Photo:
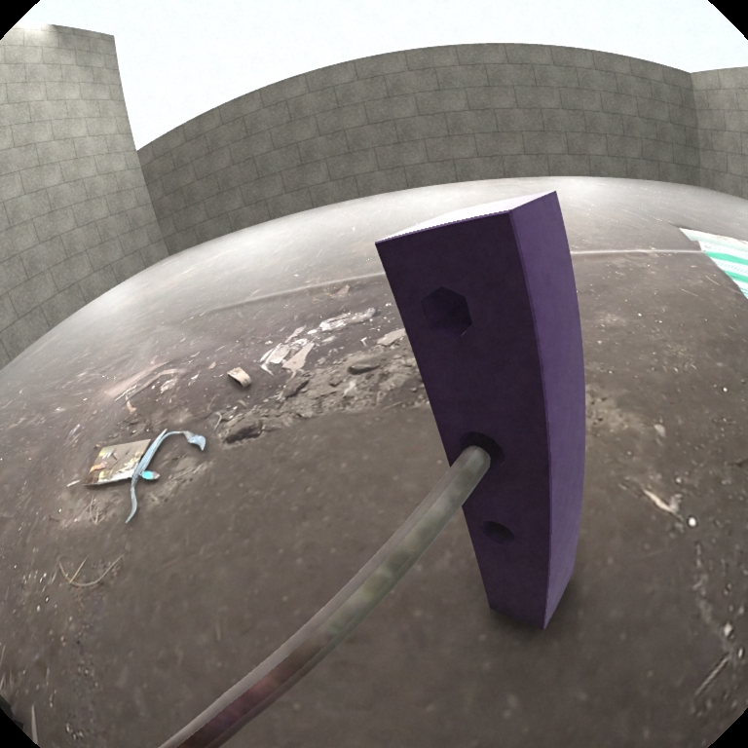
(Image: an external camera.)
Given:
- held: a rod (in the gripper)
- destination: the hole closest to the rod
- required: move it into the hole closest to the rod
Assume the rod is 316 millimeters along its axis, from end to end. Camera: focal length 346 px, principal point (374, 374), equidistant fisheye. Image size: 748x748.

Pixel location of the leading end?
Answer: (480, 452)
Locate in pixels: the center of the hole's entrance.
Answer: (481, 451)
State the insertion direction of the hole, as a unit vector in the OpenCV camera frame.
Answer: [0.64, -0.52, 0.57]
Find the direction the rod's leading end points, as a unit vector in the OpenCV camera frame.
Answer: [0.65, -0.56, 0.51]
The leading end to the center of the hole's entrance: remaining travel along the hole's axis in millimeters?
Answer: 1 mm
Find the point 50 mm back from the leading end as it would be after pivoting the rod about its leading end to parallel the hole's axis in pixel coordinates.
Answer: (340, 623)
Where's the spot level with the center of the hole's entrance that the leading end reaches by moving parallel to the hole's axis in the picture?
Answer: (482, 450)
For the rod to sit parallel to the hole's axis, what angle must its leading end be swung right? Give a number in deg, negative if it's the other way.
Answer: 0
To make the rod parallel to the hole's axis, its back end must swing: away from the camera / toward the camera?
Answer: Toward
